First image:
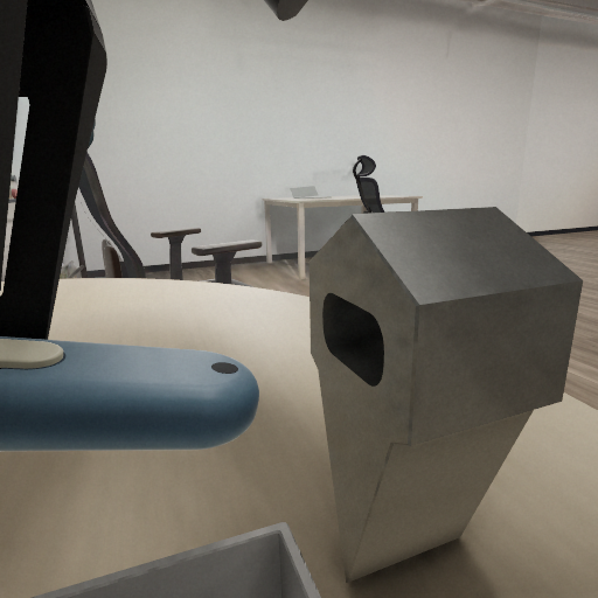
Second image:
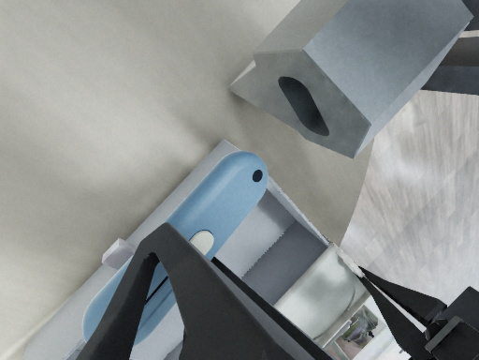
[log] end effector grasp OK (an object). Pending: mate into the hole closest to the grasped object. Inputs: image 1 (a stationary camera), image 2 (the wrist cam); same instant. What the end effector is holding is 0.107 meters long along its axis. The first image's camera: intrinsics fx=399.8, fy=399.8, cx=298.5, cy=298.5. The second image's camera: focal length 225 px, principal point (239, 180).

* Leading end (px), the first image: (257, 397)
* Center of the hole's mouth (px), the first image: (349, 335)
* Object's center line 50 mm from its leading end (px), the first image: (24, 388)
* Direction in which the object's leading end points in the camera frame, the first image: [0.95, 0.11, 0.30]
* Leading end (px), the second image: (259, 159)
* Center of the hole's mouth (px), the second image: (304, 108)
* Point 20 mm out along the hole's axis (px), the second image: (274, 140)
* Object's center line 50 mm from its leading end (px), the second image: (192, 236)
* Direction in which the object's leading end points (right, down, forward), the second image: [0.64, -0.74, 0.22]
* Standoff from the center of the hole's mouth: 29.7 mm
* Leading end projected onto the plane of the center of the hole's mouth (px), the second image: (299, 117)
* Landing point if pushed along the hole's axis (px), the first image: (362, 374)
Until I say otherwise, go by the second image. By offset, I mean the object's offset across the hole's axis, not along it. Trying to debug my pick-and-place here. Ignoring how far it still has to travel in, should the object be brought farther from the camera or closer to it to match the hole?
Closer
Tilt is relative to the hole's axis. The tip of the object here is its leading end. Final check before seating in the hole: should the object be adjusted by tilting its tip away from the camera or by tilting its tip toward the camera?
It should be adjusted by tilting its tip 13° toward the camera.
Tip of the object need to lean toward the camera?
Yes
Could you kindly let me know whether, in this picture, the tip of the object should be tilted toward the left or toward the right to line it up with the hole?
The tip should be tilted toward the right.
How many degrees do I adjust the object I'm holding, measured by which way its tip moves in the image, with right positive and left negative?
2°
